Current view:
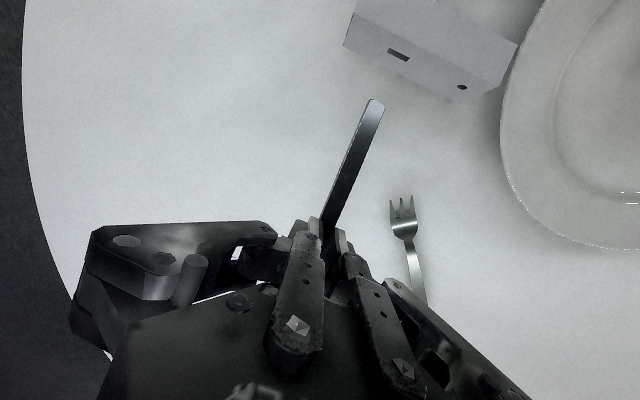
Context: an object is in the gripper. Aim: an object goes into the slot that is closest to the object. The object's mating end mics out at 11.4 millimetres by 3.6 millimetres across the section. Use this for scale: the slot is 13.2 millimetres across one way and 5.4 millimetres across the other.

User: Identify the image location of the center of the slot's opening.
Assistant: (398, 55)
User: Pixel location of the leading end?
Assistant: (377, 102)
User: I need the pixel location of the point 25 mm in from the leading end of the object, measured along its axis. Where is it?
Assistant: (360, 141)
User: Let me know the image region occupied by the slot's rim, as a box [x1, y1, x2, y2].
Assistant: [386, 47, 410, 62]
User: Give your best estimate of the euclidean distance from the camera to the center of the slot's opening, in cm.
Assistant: 17.8 cm
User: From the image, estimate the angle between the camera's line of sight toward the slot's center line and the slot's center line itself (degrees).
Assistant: 61 degrees
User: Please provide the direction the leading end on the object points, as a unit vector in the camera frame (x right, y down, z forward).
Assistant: [0.40, -0.92, 0.00]
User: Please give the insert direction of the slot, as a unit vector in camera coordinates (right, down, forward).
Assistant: [0.39, -0.92, -0.05]
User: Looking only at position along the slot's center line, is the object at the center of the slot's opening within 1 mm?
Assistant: No
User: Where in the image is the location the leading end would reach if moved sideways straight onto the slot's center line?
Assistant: (378, 100)
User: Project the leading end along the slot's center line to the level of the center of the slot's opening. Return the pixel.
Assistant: (396, 58)
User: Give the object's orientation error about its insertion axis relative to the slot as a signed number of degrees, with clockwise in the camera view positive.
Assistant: 11°
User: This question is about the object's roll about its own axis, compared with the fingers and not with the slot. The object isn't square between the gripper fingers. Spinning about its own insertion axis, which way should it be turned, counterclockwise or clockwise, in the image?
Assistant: counterclockwise
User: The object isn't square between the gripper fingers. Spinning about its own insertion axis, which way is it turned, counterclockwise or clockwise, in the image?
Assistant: clockwise
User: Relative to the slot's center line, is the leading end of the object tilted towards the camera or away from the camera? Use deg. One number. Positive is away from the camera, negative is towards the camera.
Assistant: 3
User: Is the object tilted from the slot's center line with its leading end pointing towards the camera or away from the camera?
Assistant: Away
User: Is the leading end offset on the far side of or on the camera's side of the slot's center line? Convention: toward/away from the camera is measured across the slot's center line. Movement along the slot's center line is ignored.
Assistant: Far side
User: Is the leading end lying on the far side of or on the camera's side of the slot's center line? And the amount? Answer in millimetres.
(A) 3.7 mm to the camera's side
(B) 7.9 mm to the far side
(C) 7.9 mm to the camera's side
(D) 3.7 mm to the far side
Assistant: D
